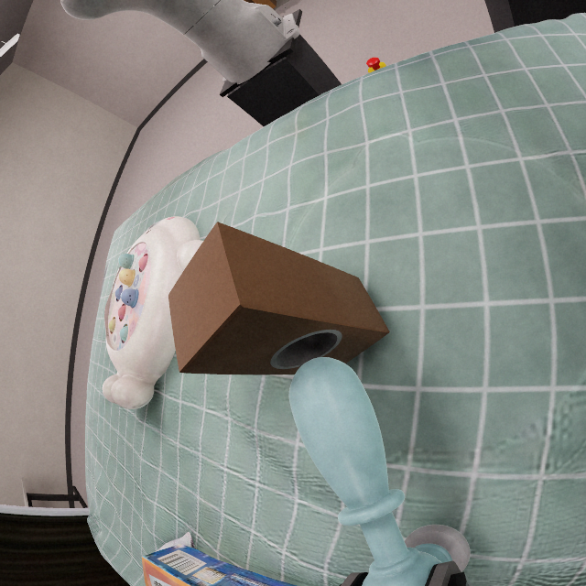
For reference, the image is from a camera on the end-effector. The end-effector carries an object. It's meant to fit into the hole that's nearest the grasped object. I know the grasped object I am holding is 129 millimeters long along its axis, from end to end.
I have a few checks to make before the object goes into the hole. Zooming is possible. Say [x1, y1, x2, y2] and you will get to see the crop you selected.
[110, 236, 460, 586]
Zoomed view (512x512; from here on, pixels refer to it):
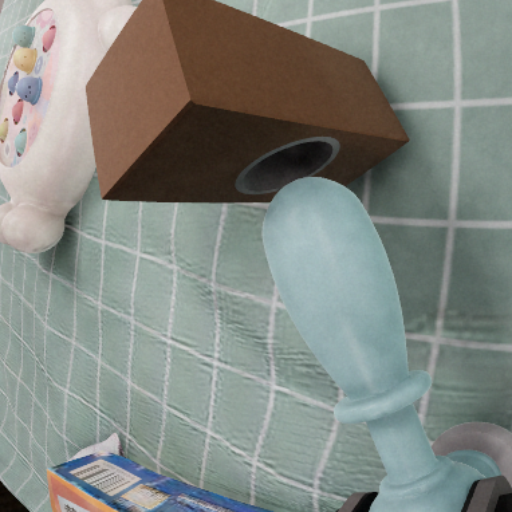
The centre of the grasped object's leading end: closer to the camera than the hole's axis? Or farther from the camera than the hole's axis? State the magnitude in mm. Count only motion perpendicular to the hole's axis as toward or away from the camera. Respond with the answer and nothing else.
14.7 mm closer
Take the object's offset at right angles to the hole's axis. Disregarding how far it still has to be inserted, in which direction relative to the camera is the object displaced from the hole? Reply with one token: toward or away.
toward
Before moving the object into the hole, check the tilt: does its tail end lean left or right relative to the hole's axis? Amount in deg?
1° left
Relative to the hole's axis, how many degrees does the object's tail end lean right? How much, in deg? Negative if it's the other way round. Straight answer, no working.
-1
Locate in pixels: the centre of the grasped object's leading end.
(295, 182)
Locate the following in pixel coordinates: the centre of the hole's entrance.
(288, 168)
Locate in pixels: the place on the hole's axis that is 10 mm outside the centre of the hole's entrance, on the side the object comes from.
(299, 194)
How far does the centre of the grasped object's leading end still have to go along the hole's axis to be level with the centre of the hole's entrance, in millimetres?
10.9 mm
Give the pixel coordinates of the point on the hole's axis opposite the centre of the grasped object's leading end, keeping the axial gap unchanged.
(300, 196)
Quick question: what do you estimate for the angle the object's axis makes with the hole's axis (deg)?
1
